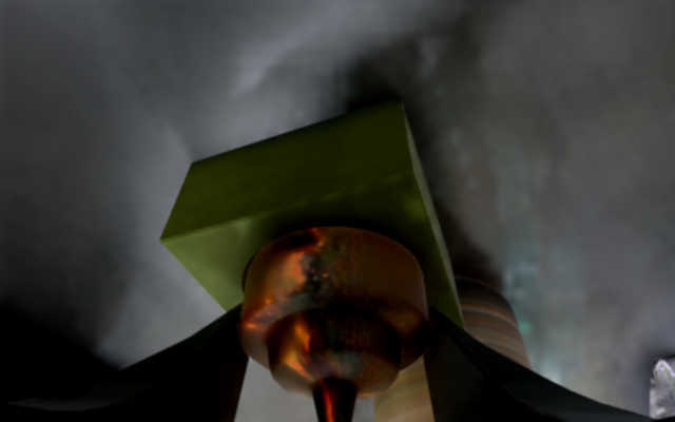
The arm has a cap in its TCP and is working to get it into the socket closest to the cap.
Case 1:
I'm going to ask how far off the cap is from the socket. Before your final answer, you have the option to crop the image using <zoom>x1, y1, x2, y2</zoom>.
<zoom>210, 112, 520, 422</zoom>
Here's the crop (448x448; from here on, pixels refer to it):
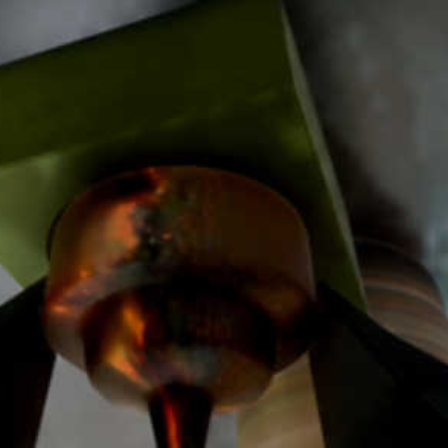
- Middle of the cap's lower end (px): (181, 250)
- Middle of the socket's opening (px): (169, 258)
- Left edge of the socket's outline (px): (46, 255)
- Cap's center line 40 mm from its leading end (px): (178, 429)
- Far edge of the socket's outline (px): (168, 325)
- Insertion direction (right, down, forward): [0.01, -0.68, 0.73]
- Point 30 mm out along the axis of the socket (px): (165, 378)
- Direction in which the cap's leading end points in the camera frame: [0.01, -0.71, 0.71]
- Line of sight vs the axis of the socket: 53°
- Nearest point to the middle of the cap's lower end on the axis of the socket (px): (169, 268)
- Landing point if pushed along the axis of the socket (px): (181, 240)
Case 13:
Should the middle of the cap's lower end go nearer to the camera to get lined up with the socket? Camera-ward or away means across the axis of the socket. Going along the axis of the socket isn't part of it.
No
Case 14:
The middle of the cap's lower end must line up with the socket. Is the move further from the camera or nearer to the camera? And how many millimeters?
Further, 7 mm
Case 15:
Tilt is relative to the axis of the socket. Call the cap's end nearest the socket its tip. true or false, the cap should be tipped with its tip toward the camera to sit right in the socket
false
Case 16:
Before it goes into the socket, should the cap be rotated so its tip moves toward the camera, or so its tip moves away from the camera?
It should be rotated so its tip moves away from the camera.
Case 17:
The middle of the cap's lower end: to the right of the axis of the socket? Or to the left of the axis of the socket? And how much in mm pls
Right, 3 mm
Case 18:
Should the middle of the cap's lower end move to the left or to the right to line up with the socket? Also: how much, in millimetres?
Left, 3 mm
